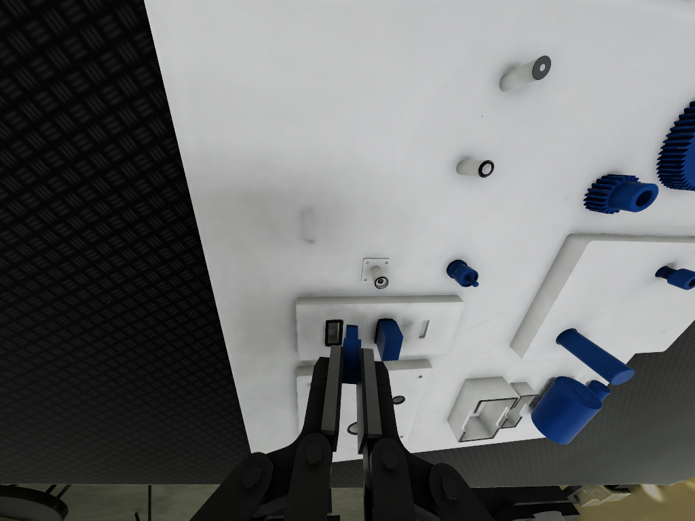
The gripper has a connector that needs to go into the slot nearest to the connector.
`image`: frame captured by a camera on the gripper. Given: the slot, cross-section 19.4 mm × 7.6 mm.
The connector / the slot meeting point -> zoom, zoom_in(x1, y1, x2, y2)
zoom_in(270, 260, 430, 420)
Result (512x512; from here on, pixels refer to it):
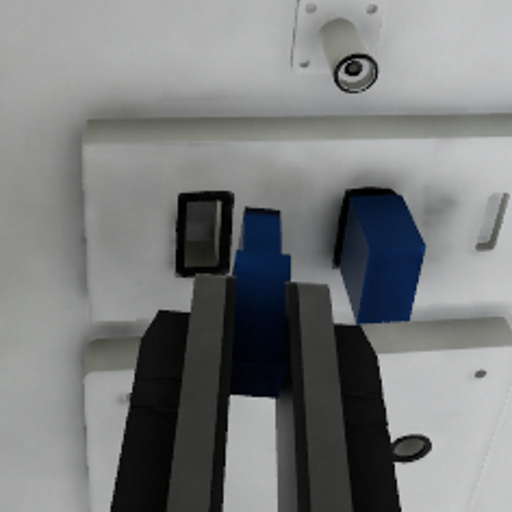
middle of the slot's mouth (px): (202, 236)
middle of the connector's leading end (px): (256, 241)
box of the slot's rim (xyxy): [183, 200, 222, 270]
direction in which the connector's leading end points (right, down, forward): [0.02, -0.55, 0.84]
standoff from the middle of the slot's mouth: 17 mm
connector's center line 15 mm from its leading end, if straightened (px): (268, 307)
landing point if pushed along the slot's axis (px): (246, 181)
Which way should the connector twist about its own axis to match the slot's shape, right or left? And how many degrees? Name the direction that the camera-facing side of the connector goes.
2° left
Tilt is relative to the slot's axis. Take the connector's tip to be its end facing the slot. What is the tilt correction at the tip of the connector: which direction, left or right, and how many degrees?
Left, 9°
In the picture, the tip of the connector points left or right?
right
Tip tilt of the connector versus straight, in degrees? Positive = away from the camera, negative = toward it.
-7°
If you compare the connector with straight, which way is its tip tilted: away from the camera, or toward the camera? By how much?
Toward the camera, 7 degrees
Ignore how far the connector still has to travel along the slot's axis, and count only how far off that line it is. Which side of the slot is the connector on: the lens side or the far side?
the lens side
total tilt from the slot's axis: 11°
